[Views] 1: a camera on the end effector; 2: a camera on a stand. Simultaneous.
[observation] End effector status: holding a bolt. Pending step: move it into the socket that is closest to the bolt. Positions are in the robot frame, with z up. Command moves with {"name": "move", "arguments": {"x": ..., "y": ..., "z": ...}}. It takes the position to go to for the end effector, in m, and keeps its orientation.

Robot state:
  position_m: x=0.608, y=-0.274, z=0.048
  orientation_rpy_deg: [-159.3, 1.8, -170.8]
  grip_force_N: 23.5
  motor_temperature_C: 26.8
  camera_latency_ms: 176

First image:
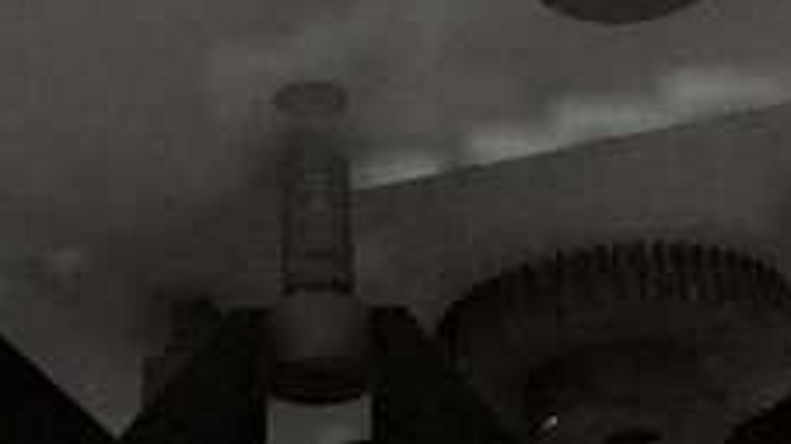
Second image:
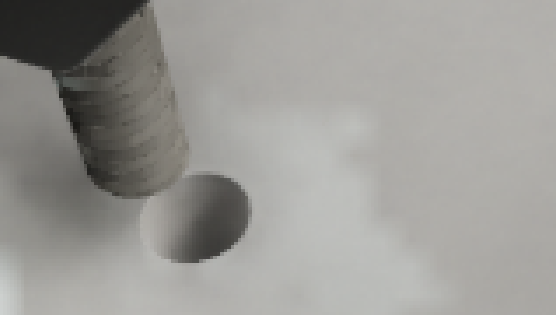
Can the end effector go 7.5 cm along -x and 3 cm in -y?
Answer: {"name": "move", "arguments": {"x": 0.533, "y": -0.304, "z": 0.048}}
